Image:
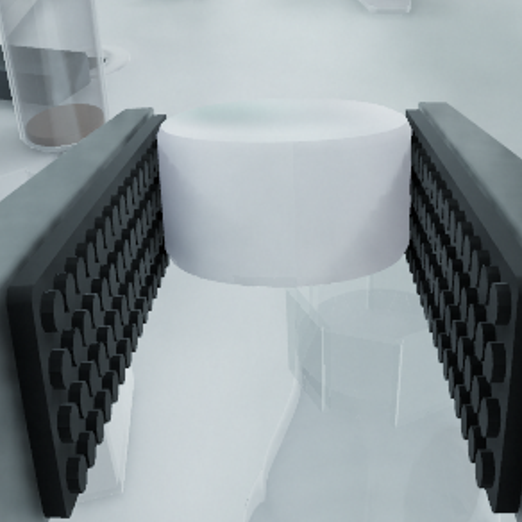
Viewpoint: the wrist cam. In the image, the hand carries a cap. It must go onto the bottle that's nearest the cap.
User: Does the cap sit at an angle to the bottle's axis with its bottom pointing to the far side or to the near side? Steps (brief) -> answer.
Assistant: If it were straight, the cap would be seen about 56° from end-on
It's seen about 72° from end-on
Its top leans 72 - 56 = 16° to the far side, so its bottom points to the near side
Final answer: Near side
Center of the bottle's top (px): (383, 282)
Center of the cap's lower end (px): (287, 251)
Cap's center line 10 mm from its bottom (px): (285, 180)
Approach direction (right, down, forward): [0.03, 0.71, 0.70]
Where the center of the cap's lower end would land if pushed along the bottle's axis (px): (288, 285)
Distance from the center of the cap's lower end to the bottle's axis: 13.5 mm
